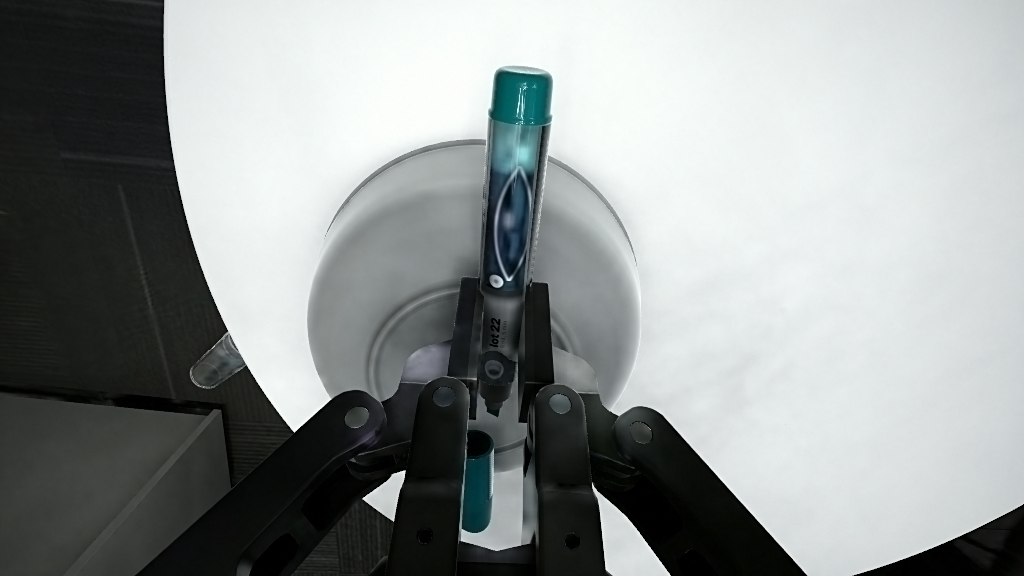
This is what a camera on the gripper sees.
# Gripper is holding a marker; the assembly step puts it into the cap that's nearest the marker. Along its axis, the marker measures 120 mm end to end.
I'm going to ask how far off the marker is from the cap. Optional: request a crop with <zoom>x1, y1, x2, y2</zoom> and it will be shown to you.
<zoom>380, 310, 550, 480</zoom>
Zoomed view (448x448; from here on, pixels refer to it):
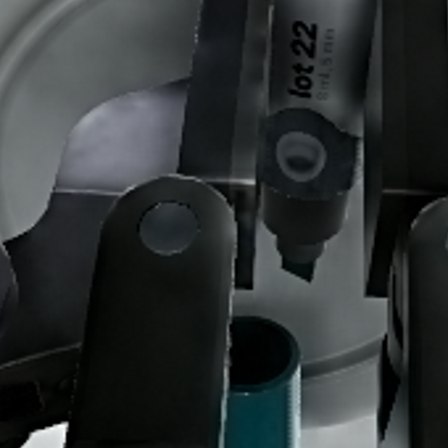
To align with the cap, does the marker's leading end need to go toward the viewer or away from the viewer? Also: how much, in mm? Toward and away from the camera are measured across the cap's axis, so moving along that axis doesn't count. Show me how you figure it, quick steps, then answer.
Leading end at (303,272), cap at (246,351)
Gap along the axis ≈ 15.7 mm
Pushed straight in, it lands at (296,355)
Its miss has a component of 1.2 px toward the viewer
Scale that way ≈ 4.78 px/mm
Offset = 1.2 / 4.78 = 0.3 mm
Final answer: 0.3 mm away
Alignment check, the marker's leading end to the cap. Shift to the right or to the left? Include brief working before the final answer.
Leading end at (303,272), cap at (246,351)
Gap along the axis ≈ 15.7 mm
Pushed straight in, it lands at (296,355)
Its miss has a component of 49.5 px to the right
Scale that way ≈ 6.61 px/mm
Offset = 49.5 / 6.61 = 7.5 mm
Final answer: Left
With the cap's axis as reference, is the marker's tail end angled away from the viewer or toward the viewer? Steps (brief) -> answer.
If it were straight, the marker would be seen about 51° from end-on
It's seen about 39° from end-on
Its tail end leans 51 - 39 = 12° toward the viewer, so its leading end points away from the viewer
Final answer: Toward
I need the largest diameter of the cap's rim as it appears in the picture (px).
90
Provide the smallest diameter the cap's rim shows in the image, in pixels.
65
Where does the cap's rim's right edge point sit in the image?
(291,354)
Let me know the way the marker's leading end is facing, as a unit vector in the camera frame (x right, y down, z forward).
[-0.08, 0.81, 0.57]
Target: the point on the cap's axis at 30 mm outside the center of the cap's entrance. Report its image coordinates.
(257,185)
